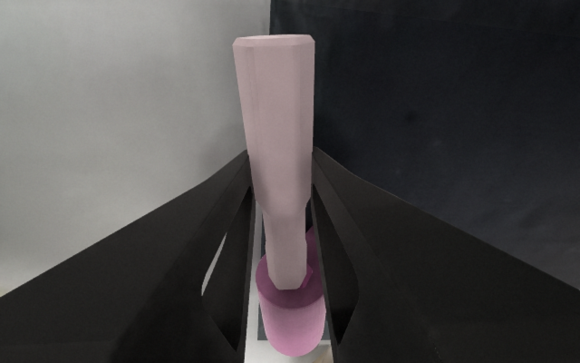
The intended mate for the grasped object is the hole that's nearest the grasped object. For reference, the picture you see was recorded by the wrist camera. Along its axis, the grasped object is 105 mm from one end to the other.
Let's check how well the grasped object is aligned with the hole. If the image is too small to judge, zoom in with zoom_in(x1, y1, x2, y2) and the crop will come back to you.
zoom_in(190, 140, 370, 320)
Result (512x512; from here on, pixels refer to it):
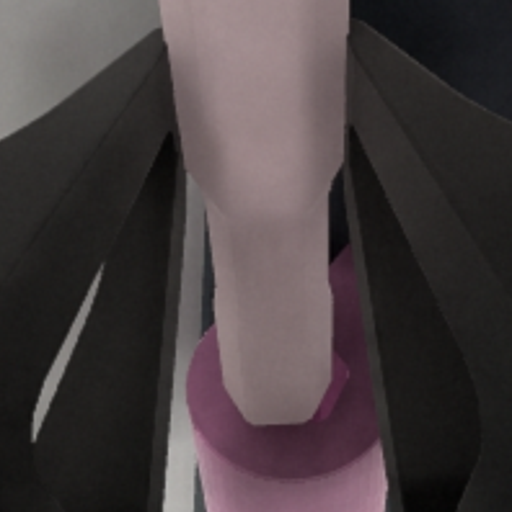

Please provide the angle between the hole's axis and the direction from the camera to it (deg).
34°

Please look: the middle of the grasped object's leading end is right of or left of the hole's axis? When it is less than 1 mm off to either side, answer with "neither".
left

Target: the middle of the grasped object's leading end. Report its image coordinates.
(278, 383)

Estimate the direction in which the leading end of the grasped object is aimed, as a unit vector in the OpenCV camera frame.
[0.03, 0.83, 0.55]

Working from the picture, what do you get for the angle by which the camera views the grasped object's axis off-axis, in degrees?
35°

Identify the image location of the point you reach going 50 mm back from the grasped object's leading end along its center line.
(264, 162)

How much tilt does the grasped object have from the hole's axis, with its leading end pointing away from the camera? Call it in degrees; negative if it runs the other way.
-2

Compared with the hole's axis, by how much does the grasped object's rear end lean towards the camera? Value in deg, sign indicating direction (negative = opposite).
-2

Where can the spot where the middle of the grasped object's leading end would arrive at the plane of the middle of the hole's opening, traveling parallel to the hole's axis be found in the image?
(278, 390)

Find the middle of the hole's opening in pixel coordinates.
(291, 374)

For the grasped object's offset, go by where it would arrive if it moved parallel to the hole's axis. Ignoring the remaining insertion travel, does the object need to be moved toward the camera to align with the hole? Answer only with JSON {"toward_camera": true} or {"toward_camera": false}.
{"toward_camera": false}

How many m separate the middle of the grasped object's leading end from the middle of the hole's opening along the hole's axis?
0.0022 m
